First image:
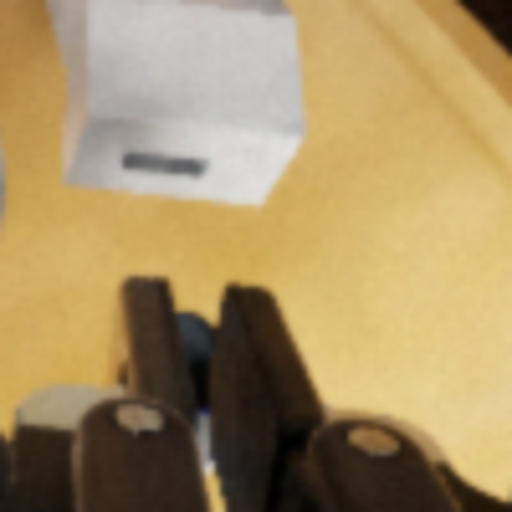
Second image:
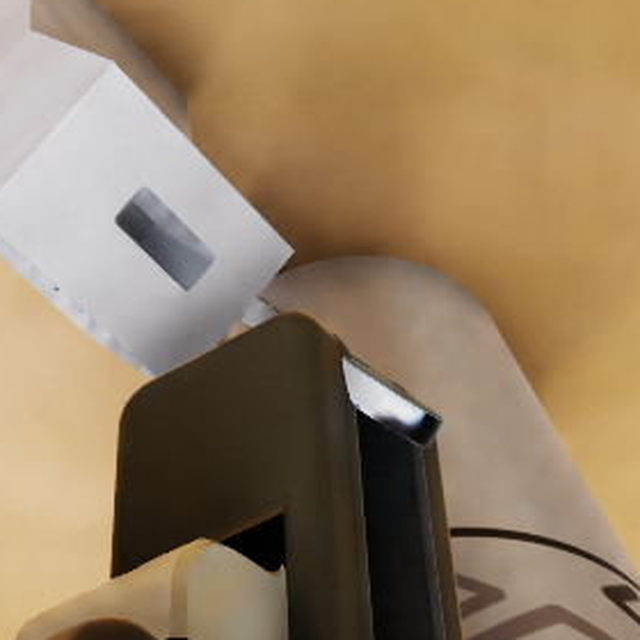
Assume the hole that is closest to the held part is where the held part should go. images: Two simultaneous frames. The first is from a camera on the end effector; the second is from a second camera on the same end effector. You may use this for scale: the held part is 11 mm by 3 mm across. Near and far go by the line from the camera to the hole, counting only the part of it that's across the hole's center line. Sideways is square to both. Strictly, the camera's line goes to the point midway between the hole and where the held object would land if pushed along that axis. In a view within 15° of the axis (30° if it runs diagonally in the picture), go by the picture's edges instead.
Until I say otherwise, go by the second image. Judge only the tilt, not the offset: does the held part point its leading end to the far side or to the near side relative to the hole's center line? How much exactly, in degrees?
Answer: Near side, 4°

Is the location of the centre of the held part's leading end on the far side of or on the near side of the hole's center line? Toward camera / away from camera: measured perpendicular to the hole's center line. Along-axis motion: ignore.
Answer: Near side

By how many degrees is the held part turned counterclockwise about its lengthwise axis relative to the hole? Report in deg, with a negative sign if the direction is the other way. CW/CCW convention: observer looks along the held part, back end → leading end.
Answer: 11

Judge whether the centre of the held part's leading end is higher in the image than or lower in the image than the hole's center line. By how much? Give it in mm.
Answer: Lower, 1.9 mm

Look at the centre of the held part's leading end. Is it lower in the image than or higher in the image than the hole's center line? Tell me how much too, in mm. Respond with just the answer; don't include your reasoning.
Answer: Lower, 1.9 mm
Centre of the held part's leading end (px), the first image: [182, 314]
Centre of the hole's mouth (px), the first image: [164, 164]
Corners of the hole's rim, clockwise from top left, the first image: [126, 151], [211, 160], [202, 177], [119, 168]
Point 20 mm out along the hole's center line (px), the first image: [167, 281]
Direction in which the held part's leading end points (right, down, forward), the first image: [0.11, -0.81, 0.58]
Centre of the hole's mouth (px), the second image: [166, 239]
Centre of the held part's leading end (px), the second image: [267, 317]
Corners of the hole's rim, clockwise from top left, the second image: [144, 183], [217, 256], [187, 293], [111, 220]
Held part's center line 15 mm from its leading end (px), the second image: [356, 380]
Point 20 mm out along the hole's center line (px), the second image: [260, 290]
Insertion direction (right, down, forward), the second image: [-0.54, -0.20, 0.82]
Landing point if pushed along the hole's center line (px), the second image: [143, 246]
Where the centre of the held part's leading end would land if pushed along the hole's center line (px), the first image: [178, 158]

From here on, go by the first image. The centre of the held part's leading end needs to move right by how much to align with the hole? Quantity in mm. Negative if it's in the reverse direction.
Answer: -2.1

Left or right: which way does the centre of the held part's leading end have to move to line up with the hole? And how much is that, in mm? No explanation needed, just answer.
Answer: Left, 2.1 mm

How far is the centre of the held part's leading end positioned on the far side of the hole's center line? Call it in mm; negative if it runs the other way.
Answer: -1.9
